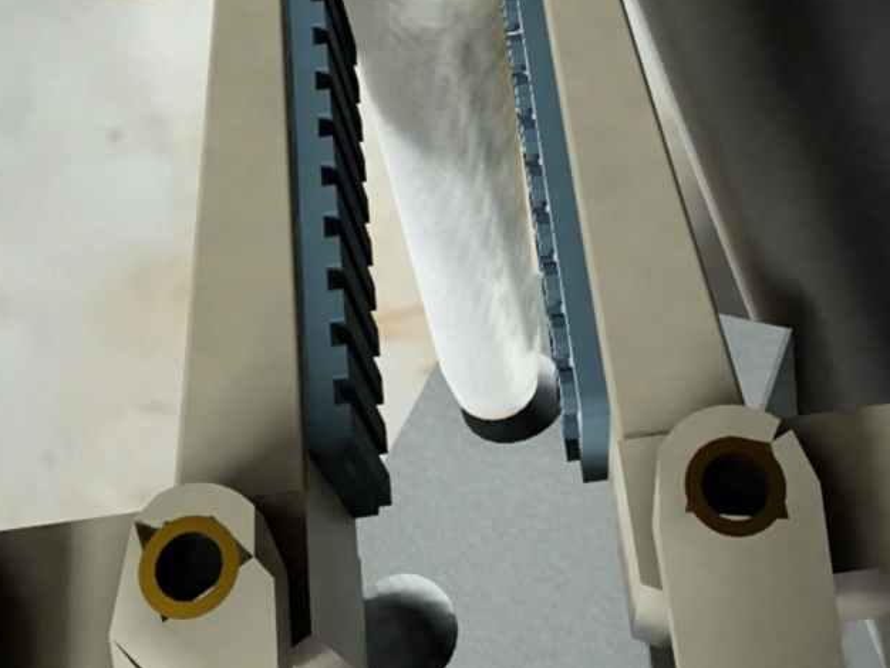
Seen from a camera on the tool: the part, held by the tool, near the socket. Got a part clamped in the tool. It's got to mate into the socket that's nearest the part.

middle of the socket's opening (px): (511, 394)
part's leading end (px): (494, 381)
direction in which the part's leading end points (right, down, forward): [0.07, 0.57, 0.82]

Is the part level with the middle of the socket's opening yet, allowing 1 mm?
no
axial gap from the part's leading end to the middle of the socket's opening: 17.6 mm
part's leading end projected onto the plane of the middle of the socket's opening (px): (517, 444)

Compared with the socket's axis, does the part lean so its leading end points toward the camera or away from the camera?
away

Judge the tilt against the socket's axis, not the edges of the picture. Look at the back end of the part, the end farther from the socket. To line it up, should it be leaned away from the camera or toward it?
Away

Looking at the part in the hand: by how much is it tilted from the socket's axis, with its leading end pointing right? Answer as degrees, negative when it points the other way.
-4

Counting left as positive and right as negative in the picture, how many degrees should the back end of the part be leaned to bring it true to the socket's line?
4°

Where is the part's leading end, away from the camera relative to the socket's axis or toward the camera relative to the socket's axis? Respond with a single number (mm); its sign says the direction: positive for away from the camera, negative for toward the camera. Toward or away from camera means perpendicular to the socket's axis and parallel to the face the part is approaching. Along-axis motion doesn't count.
-9.4

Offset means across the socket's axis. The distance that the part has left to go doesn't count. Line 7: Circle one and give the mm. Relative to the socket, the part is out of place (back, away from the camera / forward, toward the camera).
Forward, toward the camera, 9.4 mm
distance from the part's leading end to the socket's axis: 9.6 mm
